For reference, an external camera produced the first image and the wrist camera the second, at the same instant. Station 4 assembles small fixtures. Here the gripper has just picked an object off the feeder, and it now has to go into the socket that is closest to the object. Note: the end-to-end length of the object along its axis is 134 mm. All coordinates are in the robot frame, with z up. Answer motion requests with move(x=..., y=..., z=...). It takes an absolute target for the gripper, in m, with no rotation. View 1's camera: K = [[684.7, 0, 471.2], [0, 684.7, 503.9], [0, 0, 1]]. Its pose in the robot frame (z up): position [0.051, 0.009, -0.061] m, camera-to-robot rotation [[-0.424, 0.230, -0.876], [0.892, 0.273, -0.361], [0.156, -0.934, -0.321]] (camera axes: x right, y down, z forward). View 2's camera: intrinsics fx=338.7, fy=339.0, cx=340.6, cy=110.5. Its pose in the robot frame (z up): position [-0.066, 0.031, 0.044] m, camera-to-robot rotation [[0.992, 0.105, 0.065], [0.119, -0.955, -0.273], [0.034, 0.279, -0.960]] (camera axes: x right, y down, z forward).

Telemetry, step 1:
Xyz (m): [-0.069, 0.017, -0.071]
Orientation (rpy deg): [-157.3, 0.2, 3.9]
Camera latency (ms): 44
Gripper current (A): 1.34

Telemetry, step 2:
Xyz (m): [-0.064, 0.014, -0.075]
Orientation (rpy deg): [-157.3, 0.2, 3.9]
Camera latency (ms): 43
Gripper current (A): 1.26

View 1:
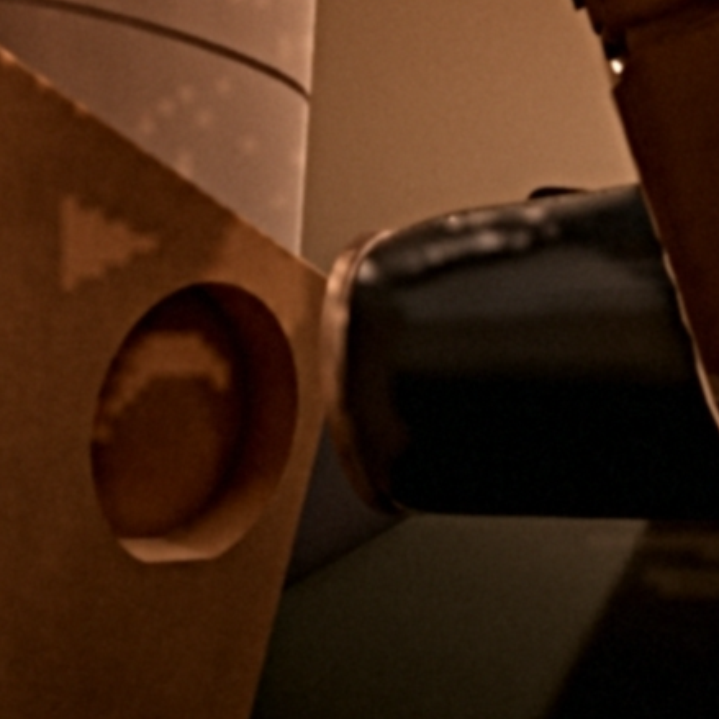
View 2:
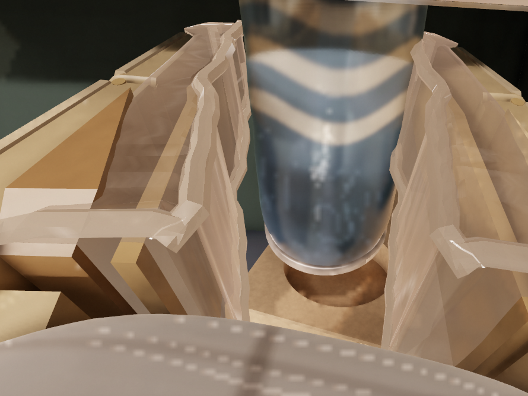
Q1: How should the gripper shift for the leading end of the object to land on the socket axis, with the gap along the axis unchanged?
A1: move(x=-0.056, y=0.015, z=-0.091)
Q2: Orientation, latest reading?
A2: [-157.3, 0.2, 3.9]
